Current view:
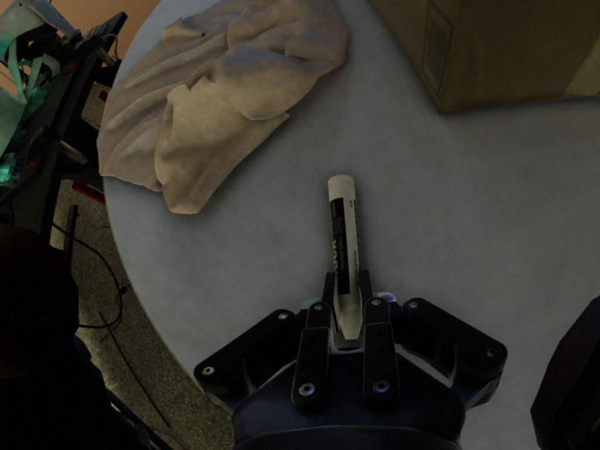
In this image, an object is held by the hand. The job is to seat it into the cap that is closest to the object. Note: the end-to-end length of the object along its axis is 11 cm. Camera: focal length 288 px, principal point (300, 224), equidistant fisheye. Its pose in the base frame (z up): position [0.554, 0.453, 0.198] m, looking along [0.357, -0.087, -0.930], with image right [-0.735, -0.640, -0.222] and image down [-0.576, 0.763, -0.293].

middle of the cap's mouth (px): (349, 349)
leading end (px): (351, 338)
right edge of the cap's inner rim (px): (360, 348)
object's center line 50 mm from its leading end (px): (347, 262)
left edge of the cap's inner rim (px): (337, 349)
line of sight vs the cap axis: 83°
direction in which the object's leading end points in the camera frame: [0.03, 0.95, -0.32]
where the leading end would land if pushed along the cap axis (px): (351, 349)
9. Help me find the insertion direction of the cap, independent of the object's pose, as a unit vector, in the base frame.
[-0.68, 0.74, 0.00]
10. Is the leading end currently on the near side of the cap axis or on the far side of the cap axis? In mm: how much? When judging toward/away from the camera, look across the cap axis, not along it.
Can't tell exactly from this view: somewhere between 9.0 mm to the near side and 13.0 mm to the far side. A closer look or another angle would help.
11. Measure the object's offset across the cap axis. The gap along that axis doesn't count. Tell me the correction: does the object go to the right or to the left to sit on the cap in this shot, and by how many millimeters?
To the left, 1.9 millimeters
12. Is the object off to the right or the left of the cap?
It's off to the right.
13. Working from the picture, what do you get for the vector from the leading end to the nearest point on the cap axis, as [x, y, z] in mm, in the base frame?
[1.4, 1.3, -1.9]
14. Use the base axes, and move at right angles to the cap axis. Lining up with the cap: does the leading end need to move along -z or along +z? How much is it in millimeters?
Hard to tell from this view: probably between 19.0 mm -z and 1.0 mm +z. I'd look again from closer, or from another side.
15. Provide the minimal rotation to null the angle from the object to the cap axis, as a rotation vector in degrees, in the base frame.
[0, 0, 0]
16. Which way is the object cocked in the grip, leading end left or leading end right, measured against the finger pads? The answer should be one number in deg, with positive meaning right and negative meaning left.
-1
